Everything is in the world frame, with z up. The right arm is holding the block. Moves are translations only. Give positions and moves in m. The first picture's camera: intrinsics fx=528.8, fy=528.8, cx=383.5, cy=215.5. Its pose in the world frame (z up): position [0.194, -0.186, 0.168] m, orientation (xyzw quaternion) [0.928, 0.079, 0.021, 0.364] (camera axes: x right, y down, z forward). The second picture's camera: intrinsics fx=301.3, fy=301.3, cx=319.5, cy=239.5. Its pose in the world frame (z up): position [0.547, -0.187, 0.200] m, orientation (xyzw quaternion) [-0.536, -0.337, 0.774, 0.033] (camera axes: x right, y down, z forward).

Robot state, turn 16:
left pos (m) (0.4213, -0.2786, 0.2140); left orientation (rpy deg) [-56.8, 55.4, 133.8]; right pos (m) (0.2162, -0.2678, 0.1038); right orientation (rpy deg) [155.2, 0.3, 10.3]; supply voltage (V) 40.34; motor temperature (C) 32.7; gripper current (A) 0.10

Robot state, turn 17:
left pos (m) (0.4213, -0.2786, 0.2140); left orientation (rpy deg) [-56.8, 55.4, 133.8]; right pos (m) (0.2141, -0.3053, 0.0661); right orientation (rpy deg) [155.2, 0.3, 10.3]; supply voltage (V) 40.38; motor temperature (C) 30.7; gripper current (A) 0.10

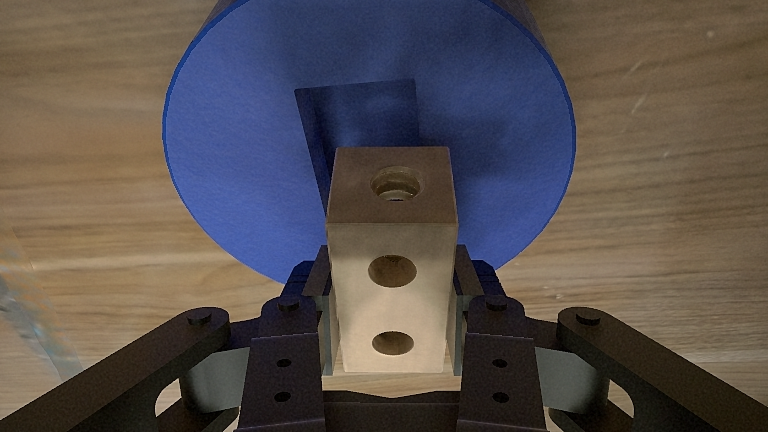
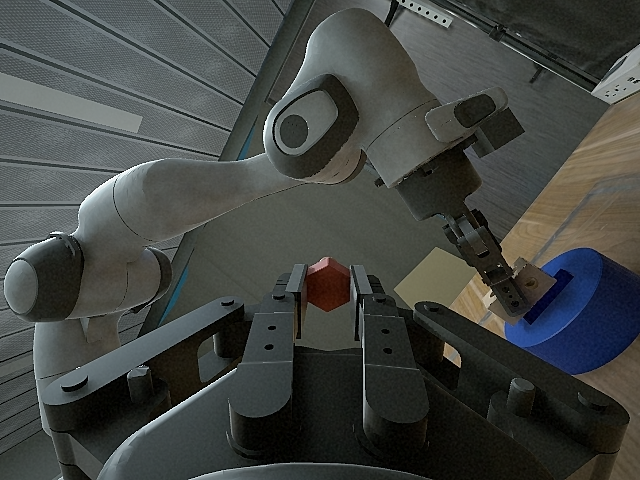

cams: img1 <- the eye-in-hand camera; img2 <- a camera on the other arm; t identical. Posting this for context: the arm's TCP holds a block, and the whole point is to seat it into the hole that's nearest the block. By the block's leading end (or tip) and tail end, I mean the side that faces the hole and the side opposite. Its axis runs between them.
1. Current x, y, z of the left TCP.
(0.4213, -0.2786, 0.2140)

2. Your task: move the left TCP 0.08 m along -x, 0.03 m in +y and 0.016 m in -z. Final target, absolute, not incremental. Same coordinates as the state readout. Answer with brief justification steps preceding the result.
Now at (0.4213, -0.2786, 0.2140)
Move by (-0.0800, 0.0300, -0.0160)
x: 0.4213 - 0.0800 = 0.3413
y: -0.2786 + 0.0300 = -0.2486
z: 0.2140 - 0.0160 = 0.1980
So: (0.3413, -0.2486, 0.1980)

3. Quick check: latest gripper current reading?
0.10 A
